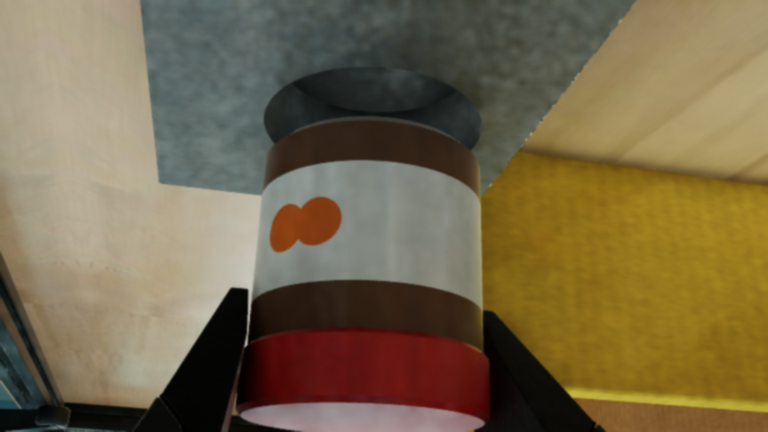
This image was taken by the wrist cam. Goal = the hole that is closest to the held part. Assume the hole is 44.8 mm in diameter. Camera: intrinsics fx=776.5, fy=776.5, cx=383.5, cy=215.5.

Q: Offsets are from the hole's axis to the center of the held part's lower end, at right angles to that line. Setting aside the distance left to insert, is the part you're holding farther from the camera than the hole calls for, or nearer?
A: Farther

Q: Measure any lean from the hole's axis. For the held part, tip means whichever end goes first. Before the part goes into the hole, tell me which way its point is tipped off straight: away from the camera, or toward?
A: Toward
